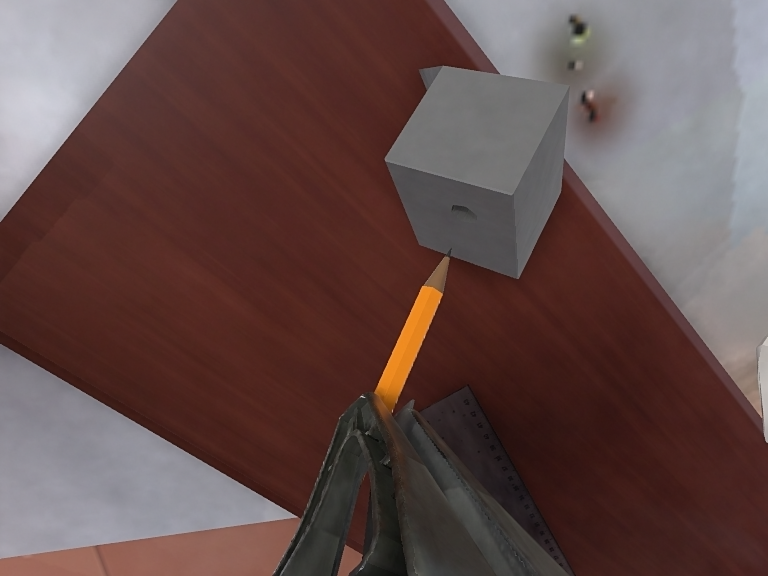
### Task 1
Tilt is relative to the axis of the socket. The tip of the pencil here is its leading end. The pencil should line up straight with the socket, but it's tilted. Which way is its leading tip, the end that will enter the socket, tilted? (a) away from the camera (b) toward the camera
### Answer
a

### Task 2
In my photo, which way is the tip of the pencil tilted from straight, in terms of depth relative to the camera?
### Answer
Away from the camera

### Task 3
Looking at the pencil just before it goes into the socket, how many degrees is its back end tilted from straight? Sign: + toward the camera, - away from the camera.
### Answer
+4°

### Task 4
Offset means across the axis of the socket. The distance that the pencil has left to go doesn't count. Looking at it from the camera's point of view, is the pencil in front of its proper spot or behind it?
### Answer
behind

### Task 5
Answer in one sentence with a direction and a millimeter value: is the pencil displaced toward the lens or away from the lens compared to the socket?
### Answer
It is displaced 2 mm away from the lens.

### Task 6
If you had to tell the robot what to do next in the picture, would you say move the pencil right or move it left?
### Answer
I'd say move it left.

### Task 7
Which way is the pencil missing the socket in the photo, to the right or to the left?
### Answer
It's missing it to the right.

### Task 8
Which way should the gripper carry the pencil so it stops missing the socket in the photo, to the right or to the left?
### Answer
It should carry it to the left.

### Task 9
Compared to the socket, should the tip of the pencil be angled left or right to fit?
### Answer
Right.
